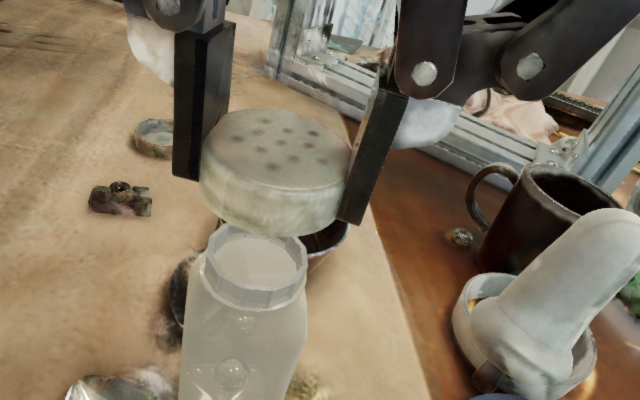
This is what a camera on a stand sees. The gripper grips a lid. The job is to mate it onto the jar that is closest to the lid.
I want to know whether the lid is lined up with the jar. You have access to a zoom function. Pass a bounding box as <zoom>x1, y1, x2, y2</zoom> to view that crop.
<zoom>70, 50, 420, 400</zoom>
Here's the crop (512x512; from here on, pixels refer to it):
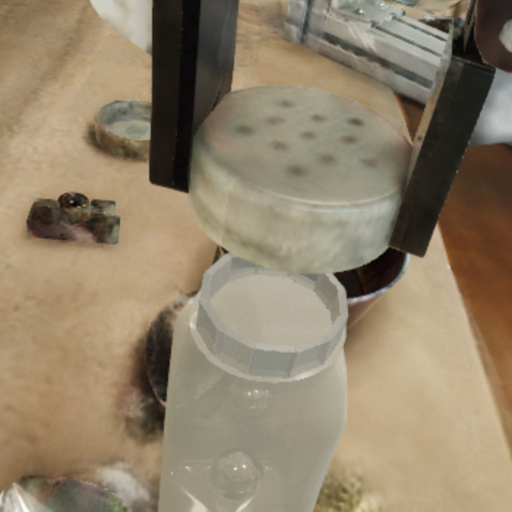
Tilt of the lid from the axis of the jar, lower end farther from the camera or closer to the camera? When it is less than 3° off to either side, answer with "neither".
neither
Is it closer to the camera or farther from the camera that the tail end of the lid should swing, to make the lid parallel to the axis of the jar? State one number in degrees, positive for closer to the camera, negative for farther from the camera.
-1
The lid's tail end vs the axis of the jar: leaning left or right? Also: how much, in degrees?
Left, 1°
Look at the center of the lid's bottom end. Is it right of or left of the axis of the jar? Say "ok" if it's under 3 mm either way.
ok
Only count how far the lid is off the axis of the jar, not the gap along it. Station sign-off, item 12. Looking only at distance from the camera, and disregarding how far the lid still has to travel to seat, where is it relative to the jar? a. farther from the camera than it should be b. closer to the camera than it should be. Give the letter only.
b
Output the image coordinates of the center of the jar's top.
(276, 294)
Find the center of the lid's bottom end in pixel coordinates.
(295, 205)
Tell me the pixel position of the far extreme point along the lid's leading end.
(308, 152)
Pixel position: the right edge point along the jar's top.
(349, 310)
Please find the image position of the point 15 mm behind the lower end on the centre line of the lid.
(309, 140)
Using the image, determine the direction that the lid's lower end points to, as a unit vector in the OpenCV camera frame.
[-0.23, 0.77, 0.59]
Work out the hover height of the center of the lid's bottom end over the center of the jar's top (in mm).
31.9 mm
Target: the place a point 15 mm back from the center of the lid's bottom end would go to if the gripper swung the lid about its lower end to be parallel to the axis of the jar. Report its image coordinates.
(311, 139)
